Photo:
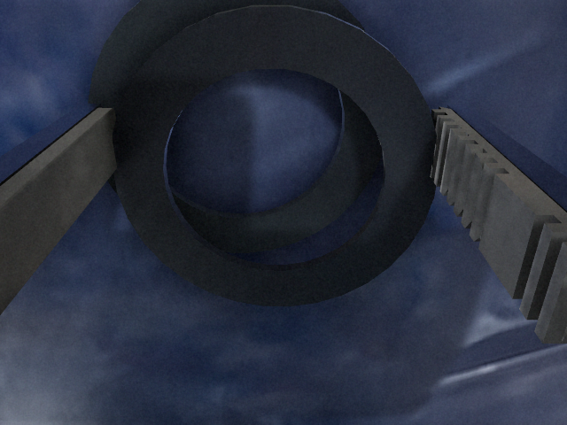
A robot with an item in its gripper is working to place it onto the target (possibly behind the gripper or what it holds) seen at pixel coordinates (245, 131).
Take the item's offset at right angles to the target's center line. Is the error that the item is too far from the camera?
Yes

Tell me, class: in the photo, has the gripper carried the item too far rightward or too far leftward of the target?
It has carried it too far rightward.

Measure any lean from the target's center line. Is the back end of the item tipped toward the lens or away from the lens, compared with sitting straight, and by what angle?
Toward the lens, 3°

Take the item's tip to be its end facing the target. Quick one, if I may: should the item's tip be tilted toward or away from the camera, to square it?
Toward

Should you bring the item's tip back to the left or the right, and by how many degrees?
The left, 9°

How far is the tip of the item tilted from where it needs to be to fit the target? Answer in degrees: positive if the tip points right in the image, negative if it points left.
+9°

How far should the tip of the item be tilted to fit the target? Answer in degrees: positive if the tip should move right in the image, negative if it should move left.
-9°
